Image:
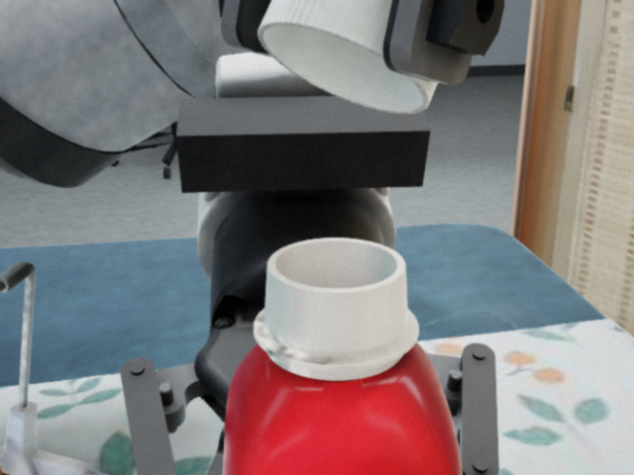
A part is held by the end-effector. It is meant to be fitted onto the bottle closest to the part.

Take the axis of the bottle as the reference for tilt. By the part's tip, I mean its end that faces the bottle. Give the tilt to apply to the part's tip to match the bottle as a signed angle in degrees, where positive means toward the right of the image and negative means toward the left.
+22°

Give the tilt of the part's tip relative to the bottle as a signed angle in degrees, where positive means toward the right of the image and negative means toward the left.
-22°

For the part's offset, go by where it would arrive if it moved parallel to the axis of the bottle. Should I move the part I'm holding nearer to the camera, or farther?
I should move it nearer.

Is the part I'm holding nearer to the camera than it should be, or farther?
It's farther than it should be.

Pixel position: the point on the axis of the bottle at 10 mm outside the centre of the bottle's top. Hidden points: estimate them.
(336, 222)

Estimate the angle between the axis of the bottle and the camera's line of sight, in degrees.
68

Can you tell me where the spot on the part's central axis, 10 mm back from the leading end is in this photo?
(359, 31)

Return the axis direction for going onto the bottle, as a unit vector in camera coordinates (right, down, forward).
[0.00, 0.94, 0.35]

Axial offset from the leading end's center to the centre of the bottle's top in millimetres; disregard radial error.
44.8 mm

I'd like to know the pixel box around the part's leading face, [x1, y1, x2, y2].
[257, 22, 428, 114]

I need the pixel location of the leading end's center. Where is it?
(342, 71)

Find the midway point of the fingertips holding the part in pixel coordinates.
(340, 37)

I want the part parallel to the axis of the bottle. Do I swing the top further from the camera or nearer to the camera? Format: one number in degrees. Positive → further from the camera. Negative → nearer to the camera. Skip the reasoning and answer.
-28

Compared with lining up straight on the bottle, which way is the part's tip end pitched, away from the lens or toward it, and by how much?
Toward the lens, 28°

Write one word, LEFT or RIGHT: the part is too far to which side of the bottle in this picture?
RIGHT

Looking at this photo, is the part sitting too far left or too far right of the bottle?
It's sitting too far right.

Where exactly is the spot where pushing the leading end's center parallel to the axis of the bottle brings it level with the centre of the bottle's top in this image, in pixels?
(340, 259)

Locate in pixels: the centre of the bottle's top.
(336, 261)
